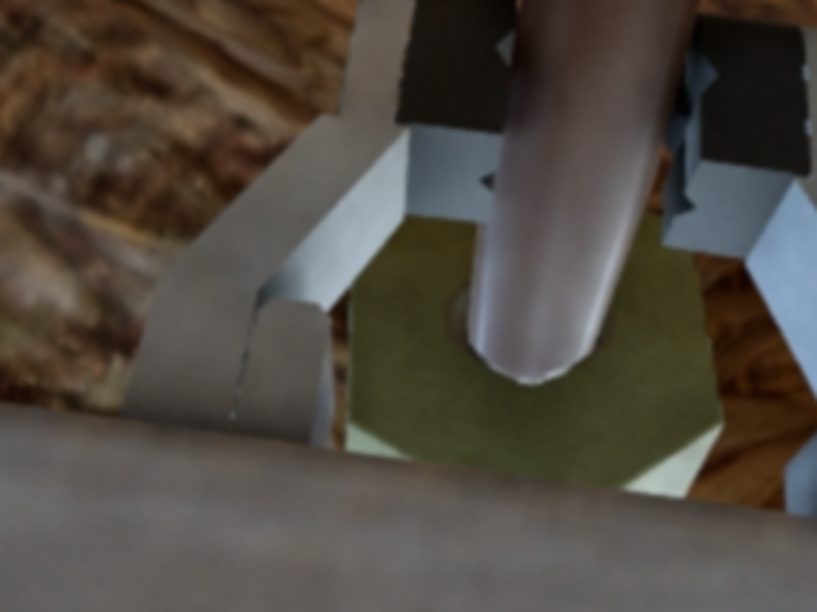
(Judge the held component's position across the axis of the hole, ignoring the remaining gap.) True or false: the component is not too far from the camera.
True
